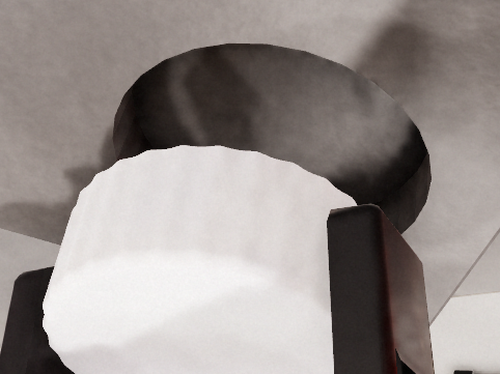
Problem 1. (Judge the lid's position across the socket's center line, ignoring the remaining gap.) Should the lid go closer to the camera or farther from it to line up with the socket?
Closer

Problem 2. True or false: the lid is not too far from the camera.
False

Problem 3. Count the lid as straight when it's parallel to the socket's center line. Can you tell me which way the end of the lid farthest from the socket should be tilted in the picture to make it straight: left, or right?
Left

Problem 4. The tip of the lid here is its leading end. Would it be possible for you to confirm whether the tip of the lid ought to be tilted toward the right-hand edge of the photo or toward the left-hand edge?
It ought to be tilted toward the right-hand edge.

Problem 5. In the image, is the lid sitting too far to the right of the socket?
No
